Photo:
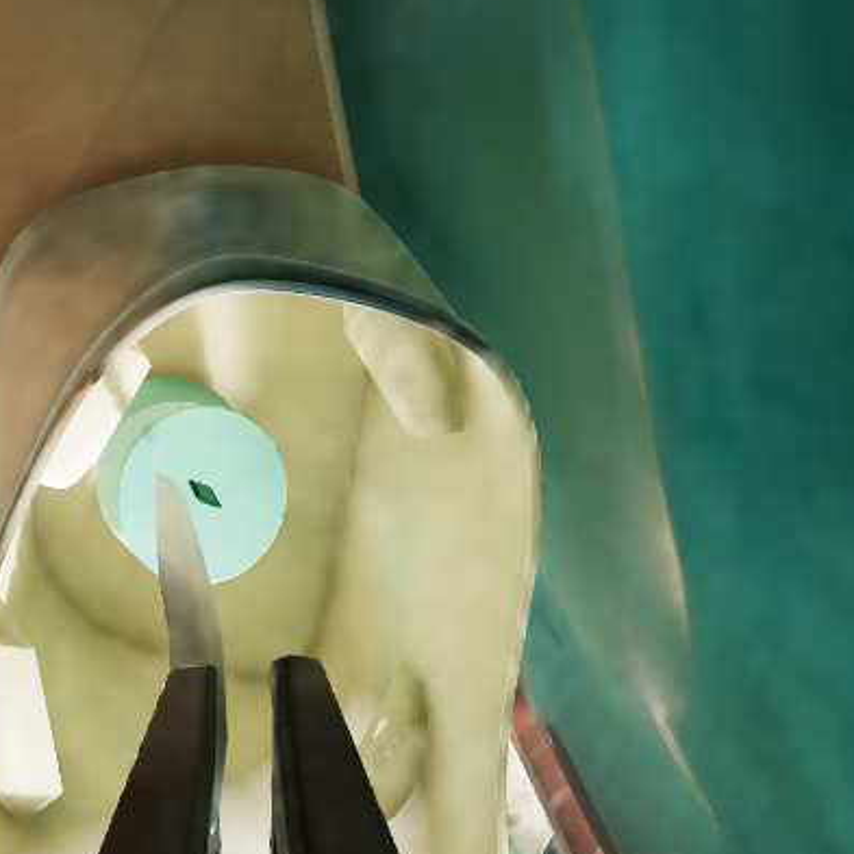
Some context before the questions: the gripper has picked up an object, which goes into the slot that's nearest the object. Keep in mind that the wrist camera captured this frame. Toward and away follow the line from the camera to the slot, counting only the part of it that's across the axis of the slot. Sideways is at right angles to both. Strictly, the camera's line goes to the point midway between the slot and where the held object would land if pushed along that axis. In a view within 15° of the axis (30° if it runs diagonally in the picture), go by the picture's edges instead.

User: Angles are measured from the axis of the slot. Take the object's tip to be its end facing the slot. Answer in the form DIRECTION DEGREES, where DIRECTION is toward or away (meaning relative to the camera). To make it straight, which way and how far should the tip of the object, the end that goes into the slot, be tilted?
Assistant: toward 9

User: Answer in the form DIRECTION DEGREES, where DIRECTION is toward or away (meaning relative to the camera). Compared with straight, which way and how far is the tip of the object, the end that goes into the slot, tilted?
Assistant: away 9

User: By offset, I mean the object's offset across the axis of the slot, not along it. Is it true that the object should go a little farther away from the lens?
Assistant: Yes

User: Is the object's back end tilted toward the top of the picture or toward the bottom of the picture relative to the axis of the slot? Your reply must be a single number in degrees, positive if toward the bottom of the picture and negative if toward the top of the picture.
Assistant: 8

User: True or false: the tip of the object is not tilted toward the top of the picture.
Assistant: False

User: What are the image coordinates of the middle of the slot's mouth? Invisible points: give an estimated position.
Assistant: [204, 494]

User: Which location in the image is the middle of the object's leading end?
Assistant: [169, 481]

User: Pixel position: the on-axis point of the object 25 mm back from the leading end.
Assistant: [171, 499]

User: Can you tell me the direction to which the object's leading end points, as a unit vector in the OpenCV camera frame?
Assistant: [-0.12, 0.06, 0.99]

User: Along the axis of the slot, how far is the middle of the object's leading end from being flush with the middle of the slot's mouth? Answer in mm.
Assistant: 6.3 mm

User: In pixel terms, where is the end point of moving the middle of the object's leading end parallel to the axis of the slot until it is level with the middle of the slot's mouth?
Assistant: [164, 478]
